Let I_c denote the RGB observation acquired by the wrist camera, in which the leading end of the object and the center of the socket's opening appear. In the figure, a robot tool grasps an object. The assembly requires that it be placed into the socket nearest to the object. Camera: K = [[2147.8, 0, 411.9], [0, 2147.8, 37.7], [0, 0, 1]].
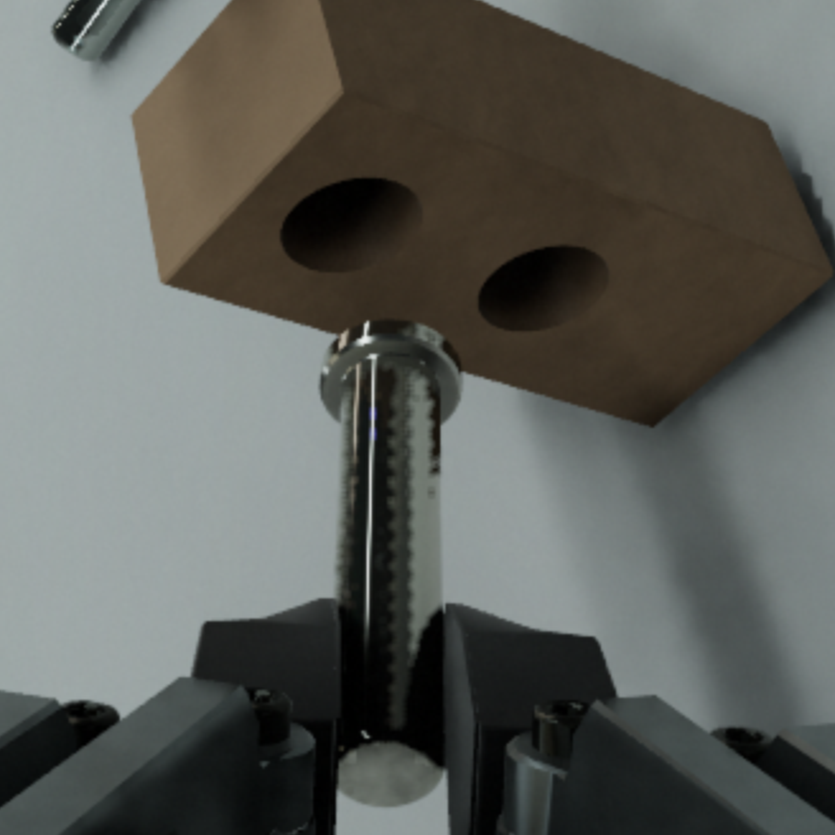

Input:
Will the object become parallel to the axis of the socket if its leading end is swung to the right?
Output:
No

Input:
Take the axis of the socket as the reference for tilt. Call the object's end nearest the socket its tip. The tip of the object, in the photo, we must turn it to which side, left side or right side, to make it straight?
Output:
left

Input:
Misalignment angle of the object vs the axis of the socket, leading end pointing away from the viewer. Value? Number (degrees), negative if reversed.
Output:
15

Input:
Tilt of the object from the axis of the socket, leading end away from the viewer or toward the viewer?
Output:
Away

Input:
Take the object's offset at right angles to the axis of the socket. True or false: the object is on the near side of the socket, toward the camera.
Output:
False
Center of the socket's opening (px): (352, 226)
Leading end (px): (391, 370)
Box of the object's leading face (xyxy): [320, 316, 461, 423]
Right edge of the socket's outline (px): (422, 207)
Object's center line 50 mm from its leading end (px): (386, 706)
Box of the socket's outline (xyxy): [280, 177, 422, 272]
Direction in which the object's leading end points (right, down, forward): [0.00, -0.55, 0.84]
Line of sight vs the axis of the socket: 52 degrees

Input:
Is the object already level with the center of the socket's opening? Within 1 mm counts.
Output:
No
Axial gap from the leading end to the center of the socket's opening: 18.7 mm
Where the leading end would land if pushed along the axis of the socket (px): (360, 250)
